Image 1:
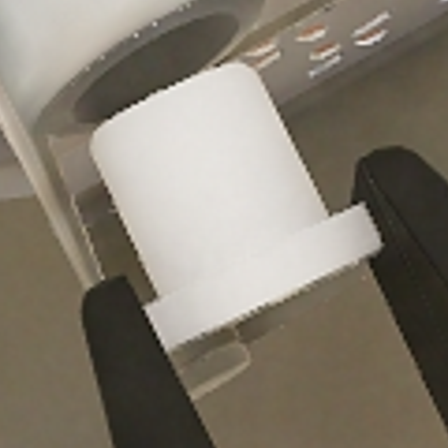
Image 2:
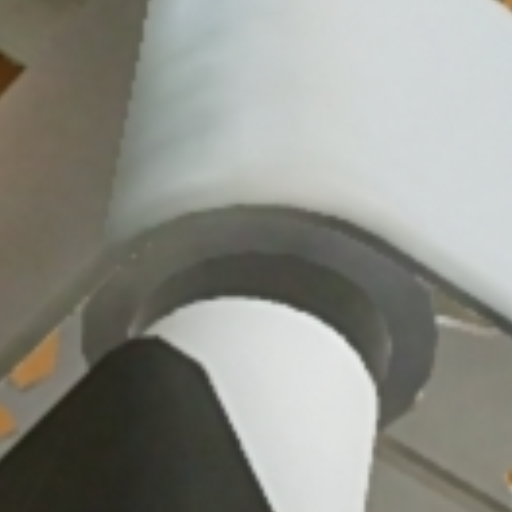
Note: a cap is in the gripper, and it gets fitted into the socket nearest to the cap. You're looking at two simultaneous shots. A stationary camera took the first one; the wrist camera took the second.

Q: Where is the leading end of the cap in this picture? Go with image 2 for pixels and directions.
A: (254, 377)
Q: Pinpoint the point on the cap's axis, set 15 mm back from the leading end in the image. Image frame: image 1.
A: (261, 292)
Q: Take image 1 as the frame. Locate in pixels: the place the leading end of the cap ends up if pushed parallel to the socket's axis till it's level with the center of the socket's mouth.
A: (149, 70)
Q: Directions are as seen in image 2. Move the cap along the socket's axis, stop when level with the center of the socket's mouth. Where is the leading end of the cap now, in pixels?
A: (256, 341)
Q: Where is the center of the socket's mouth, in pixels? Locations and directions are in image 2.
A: (259, 349)
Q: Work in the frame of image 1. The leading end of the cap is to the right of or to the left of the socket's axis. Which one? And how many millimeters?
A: Left, 0.5 mm
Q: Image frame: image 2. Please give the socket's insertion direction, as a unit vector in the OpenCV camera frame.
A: [-0.01, -0.52, 0.86]
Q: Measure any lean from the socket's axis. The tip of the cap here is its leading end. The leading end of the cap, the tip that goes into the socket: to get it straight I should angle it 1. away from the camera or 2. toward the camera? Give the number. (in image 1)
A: 1
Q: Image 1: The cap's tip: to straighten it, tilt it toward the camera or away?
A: Away, by 7°.
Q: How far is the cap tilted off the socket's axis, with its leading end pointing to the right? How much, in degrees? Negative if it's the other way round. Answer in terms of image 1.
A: +5
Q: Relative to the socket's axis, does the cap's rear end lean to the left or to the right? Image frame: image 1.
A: Left
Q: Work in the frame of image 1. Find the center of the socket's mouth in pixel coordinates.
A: (155, 68)
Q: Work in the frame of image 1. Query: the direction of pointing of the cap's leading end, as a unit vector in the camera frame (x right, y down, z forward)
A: [-0.43, -0.89, 0.14]
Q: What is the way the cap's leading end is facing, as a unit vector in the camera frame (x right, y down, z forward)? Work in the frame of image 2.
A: [0.13, -0.56, 0.82]
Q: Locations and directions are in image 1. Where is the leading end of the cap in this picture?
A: (167, 100)
